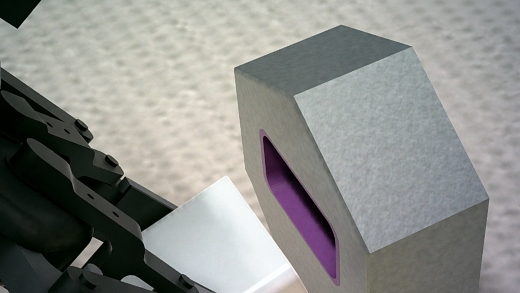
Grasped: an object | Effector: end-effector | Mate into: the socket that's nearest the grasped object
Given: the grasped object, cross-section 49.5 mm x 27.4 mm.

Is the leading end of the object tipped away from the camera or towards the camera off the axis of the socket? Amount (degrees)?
Towards, 11 degrees
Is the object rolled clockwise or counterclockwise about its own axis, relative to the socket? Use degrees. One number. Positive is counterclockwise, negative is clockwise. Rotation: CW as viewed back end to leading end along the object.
0
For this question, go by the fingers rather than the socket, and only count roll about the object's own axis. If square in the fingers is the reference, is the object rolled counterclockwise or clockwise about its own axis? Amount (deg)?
Clockwise, 10 degrees
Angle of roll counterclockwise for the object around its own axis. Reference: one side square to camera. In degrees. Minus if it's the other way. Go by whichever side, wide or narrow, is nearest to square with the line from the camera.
34
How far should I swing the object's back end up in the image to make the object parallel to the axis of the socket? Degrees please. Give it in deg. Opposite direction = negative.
10
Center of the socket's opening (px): (298, 206)
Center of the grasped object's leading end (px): (270, 238)
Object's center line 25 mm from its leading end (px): (208, 280)
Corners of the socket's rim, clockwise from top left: (261, 129), (335, 231), (336, 285), (267, 184)
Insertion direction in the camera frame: [0.89, -0.38, 0.26]
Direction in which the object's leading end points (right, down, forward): [0.83, -0.56, 0.08]
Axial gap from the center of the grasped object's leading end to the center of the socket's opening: 14.3 mm
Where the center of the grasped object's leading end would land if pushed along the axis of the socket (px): (307, 221)
